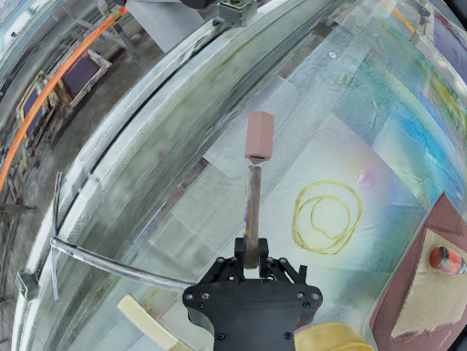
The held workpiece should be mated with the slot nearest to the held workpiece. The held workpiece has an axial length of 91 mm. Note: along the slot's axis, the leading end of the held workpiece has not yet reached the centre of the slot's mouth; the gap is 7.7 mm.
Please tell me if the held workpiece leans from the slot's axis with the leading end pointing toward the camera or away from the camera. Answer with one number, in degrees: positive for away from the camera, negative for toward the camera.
-1
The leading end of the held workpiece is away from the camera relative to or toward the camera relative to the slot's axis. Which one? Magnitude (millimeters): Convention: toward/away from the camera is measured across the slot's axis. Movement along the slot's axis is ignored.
Hard to tell from this view: probably between 1.0 mm toward and 14.0 mm away. A closer look or another angle would help.
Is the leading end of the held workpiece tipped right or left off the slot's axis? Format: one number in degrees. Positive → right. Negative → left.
-4
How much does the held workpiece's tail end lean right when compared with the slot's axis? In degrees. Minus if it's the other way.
4
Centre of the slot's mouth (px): (257, 157)
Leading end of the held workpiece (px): (254, 166)
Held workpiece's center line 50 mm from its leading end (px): (252, 224)
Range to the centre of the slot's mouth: 17.7 cm
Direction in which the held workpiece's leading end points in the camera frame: [0.04, -0.99, 0.13]
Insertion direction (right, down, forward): [0.11, -0.98, 0.14]
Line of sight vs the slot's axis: 76 degrees
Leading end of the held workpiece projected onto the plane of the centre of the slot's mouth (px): (254, 157)
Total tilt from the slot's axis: 4 degrees
